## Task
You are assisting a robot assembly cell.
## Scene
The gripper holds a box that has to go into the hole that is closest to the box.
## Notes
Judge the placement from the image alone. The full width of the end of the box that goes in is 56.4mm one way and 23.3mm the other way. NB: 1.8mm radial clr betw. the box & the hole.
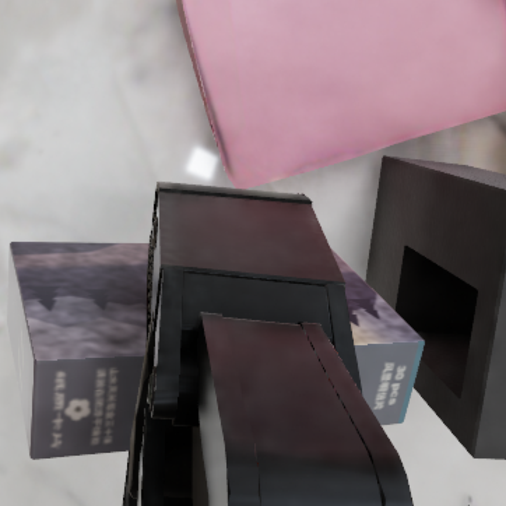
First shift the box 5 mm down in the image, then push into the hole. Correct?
Not yet. That move goes the wrong way. Tilt the box's back end 5.4° up in the image and 13.8° away from the camera, pivoting on its leading end. Turn it 12.6° counterclockwise, as seen from its back end. Shift the box 5 mm up in the image. Then guide it straight in.

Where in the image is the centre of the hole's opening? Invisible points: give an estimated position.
(429, 312)

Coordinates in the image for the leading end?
(364, 326)

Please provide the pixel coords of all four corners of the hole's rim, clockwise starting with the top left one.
(404, 244), (478, 290), (460, 400), (392, 329)

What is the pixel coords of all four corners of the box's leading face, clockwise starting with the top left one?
(329, 243), (427, 340), (405, 424), (314, 315)

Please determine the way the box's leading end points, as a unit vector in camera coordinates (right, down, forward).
[0.90, 0.00, 0.43]

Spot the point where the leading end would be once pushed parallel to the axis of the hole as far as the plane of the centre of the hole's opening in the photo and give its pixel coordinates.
(428, 331)

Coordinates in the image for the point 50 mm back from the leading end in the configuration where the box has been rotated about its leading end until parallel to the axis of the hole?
(172, 312)
